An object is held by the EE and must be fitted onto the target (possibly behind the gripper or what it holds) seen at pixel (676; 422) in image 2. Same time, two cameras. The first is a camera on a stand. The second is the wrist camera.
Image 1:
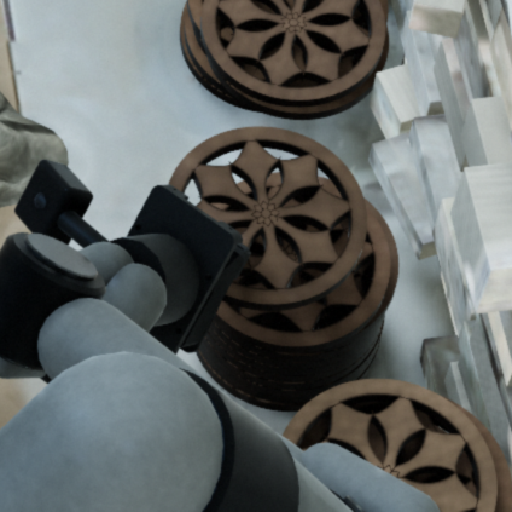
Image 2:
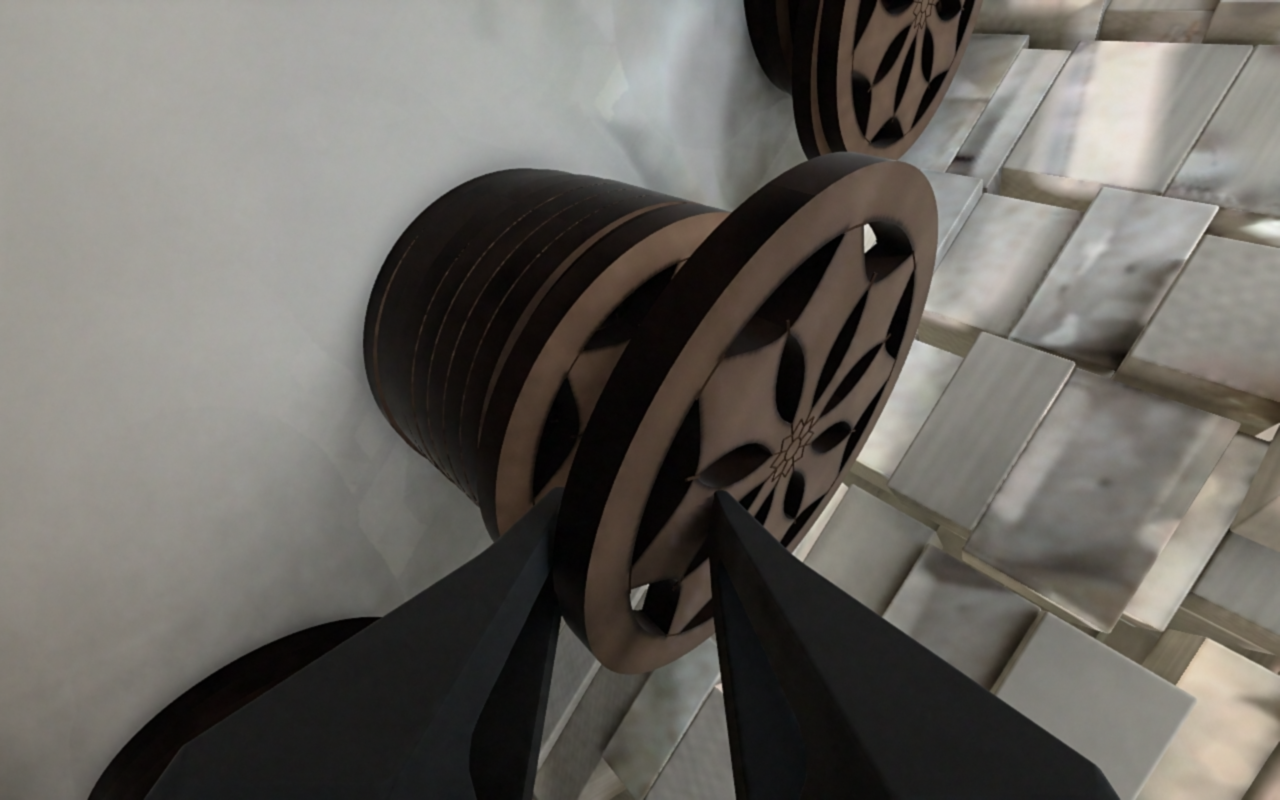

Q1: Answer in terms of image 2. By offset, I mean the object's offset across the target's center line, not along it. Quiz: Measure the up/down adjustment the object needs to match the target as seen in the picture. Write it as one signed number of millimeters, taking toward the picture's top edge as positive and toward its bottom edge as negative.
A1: -11 mm

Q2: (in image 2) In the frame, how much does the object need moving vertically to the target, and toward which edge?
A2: 11 mm, toward the bottom edge

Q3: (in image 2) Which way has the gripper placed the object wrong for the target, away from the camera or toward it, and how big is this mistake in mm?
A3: Toward the camera, 20 mm.
